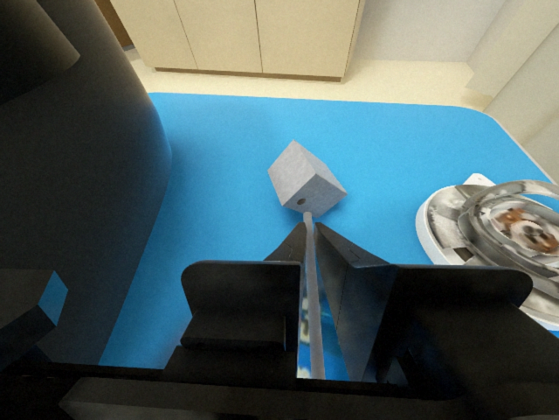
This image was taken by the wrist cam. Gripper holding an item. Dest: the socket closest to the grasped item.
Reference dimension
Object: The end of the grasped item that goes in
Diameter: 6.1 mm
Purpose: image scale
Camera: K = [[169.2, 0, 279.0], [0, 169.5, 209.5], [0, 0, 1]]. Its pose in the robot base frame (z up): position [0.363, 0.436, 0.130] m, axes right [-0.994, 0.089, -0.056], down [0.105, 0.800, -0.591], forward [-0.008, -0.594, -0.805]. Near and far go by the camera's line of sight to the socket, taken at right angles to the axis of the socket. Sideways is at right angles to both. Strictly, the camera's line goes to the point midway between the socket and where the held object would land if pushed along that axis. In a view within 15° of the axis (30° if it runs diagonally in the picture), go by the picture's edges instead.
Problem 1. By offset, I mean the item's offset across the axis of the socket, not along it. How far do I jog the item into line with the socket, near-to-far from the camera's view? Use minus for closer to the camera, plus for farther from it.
-4.2 mm
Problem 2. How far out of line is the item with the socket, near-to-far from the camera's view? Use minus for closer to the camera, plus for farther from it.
+4.2 mm
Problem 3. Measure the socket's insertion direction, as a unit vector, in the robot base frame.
[0.21, -0.98, 0.00]
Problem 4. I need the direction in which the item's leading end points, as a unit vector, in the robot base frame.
[-0.12, -0.99, 0.03]
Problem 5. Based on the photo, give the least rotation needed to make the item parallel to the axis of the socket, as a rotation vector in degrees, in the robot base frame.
[1, 0, 19]
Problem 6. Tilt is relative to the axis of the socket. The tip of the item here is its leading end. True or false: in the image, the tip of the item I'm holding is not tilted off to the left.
True
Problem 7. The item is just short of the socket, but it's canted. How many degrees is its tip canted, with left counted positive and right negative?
-19°
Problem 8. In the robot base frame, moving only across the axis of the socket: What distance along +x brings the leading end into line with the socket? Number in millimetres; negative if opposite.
+1.1
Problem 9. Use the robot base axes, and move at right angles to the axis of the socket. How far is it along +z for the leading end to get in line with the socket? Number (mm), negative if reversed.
+4.0
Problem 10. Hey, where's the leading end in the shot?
x=307, y=213
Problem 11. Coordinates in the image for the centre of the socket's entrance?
x=301, y=201
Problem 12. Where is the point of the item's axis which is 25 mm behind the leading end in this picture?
x=309, y=245
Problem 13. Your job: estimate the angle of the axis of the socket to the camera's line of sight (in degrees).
55
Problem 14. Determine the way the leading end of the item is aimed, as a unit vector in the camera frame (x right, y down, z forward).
[0.03, -0.82, 0.57]
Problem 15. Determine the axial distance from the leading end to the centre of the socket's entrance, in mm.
8.9
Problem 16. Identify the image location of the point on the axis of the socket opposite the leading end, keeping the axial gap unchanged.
x=306, y=210
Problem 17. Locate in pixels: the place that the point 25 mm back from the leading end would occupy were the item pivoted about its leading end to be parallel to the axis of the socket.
x=322, y=243
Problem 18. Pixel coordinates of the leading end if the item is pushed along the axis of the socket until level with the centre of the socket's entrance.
x=302, y=204
